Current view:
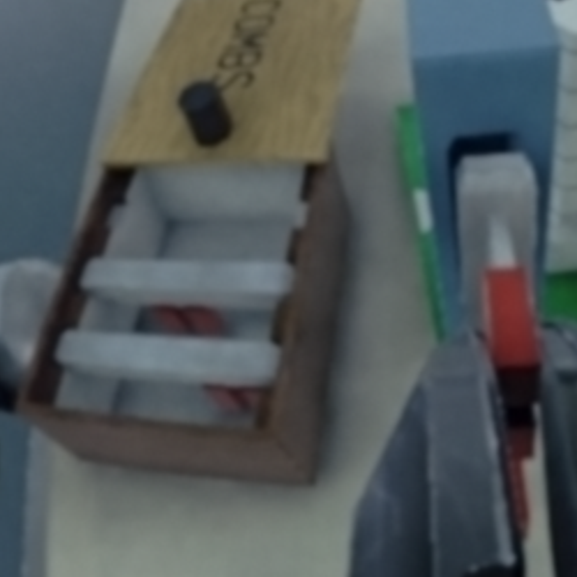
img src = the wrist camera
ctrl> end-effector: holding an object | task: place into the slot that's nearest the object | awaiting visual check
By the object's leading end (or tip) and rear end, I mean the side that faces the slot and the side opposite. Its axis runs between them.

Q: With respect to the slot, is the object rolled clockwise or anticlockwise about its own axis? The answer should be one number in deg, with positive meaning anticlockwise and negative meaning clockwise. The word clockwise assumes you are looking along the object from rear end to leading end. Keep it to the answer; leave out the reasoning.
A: -1

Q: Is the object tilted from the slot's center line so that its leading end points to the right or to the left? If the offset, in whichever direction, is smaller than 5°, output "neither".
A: neither

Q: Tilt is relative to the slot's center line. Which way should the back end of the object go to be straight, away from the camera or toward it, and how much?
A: Away from the camera, 14 degrees.

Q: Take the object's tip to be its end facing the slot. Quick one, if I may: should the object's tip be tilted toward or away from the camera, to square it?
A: Toward

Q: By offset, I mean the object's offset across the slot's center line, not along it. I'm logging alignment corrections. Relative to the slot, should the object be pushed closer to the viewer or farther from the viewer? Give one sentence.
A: It should be pushed closer to the viewer.

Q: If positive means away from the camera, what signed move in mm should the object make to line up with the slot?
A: -1 mm

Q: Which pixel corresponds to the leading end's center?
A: [495, 330]

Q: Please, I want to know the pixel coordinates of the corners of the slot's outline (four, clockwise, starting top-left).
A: [445, 138], [526, 130], [517, 366], [467, 372]

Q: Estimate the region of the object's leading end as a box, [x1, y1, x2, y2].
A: [454, 148, 530, 448]

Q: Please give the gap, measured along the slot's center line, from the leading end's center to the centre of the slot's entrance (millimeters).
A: 11

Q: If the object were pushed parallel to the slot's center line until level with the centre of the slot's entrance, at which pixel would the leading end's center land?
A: [488, 284]

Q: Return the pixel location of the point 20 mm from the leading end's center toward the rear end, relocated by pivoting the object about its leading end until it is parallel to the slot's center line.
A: [507, 425]
